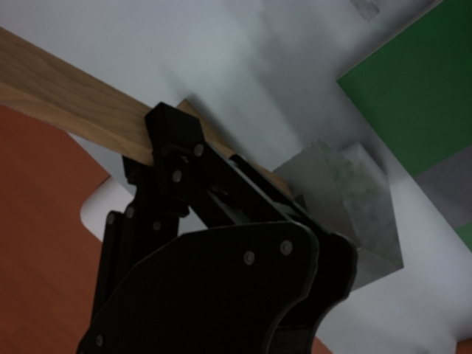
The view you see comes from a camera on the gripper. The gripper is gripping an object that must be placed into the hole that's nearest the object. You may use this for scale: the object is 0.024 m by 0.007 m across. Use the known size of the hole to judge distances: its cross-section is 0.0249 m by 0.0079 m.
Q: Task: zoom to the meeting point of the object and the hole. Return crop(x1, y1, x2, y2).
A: crop(200, 130, 350, 280)
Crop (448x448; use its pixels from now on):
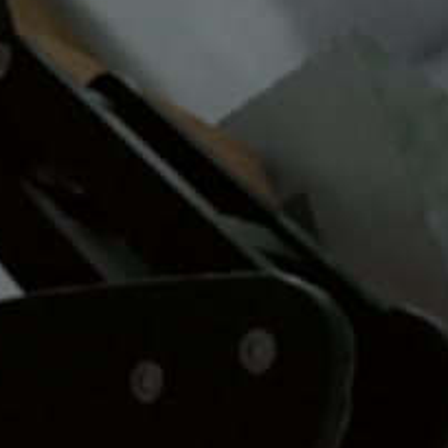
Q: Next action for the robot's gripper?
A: Turn the object 6° clockwise, as seen from its rear end. Shift the object 5 mm down in the image and 12 mm closer to the camera. Then guide it straight in.
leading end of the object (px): [261, 214]
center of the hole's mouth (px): [306, 268]
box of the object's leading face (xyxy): [220, 144, 306, 288]
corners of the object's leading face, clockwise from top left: [220, 169], [252, 144], [306, 262], [271, 288]
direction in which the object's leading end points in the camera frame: [0.67, 0.32, 0.67]
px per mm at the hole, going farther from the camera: 5.3
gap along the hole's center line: 1 mm
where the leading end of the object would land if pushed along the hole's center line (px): [266, 216]
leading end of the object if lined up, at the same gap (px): [301, 266]
